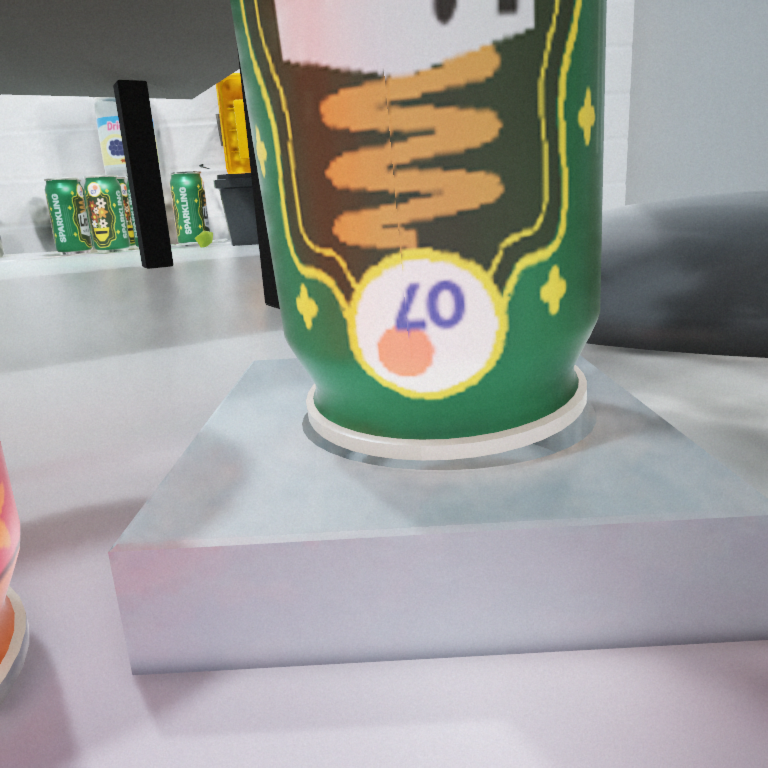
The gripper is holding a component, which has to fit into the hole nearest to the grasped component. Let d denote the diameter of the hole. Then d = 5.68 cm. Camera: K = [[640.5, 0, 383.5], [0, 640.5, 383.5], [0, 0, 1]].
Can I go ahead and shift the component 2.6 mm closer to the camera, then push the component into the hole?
No. That move goes the wrong way. Swing the component's top 2 deg right and 5 deg farther from the camera, pivoting on its bottom. Move the component 2.6 mm farther from the camera. Then slide it straight in.
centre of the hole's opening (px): (445, 411)
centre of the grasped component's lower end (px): (443, 396)
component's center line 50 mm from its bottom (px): (423, 118)
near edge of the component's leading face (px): (446, 461)
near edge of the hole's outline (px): (447, 470)
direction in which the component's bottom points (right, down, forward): [0.10, 0.93, 0.36]
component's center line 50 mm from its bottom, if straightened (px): (435, 118)
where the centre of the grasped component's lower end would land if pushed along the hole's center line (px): (444, 415)
